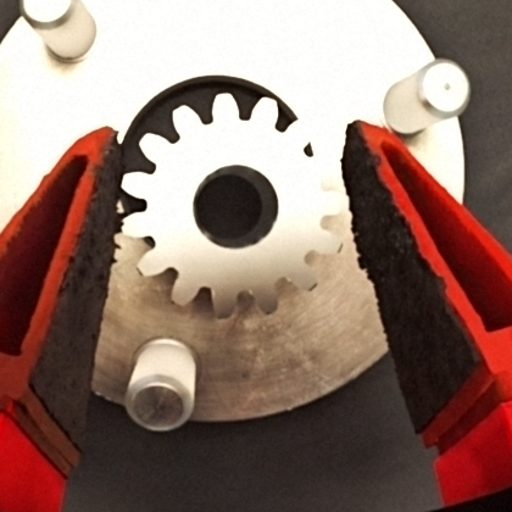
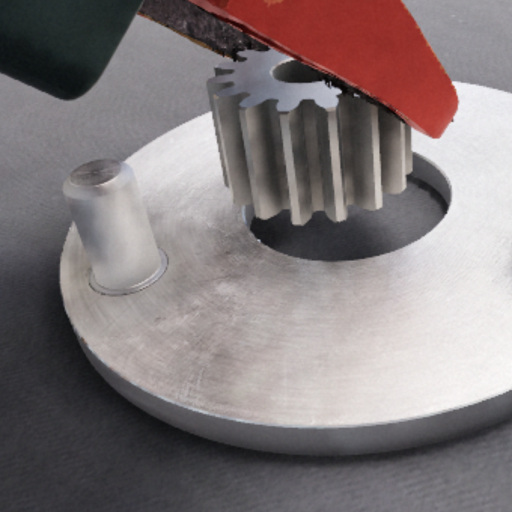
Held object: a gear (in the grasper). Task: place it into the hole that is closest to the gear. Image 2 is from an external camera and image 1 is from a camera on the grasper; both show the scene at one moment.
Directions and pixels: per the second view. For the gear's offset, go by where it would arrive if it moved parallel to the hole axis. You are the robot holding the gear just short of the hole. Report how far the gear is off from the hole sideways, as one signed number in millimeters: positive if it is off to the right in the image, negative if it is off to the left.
-6 mm

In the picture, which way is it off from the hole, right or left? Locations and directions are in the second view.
left

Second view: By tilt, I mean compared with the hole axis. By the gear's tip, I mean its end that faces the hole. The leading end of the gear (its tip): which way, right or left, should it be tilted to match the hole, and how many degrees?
Right, 2°

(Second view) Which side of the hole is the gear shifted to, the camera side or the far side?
The camera side, 7 mm.
